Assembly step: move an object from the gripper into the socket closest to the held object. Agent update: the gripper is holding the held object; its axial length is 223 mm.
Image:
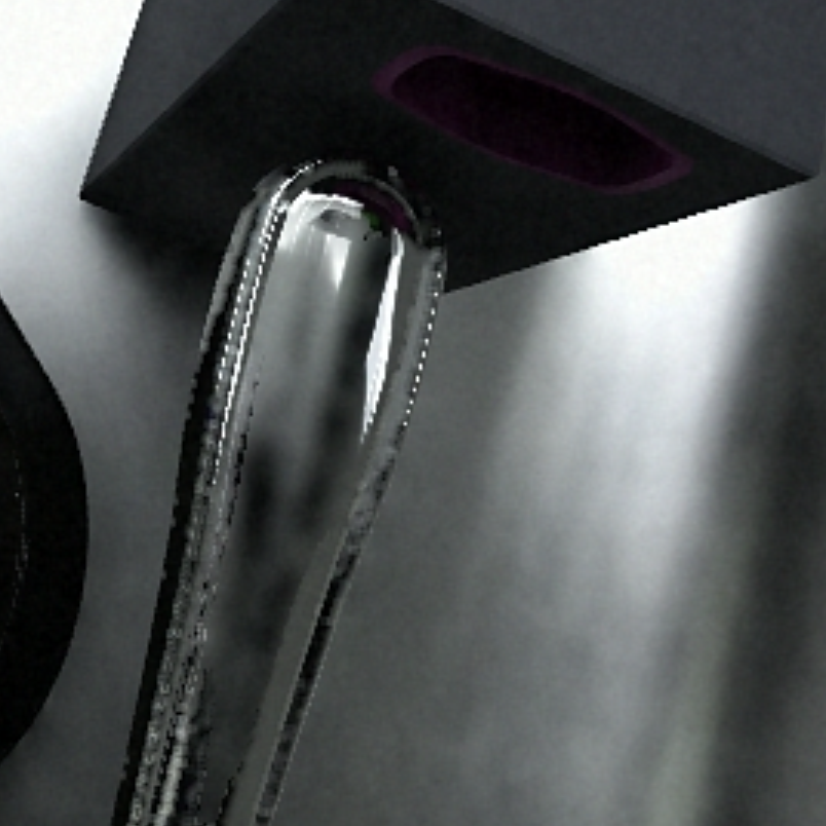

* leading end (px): (365, 158)
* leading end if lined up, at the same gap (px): (526, 147)
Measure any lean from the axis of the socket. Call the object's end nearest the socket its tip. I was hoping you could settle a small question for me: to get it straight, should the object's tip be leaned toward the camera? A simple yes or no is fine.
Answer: No
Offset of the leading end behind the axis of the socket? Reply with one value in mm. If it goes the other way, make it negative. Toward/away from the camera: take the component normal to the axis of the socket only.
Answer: 9.6
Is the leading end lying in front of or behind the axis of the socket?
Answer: behind
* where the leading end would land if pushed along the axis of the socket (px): (370, 138)
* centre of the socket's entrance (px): (531, 125)
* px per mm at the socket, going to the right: 12.0
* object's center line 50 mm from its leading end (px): (222, 706)
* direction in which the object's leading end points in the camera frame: [0.27, -0.93, 0.25]
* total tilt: 3.8 degrees
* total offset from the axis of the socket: 16.6 mm
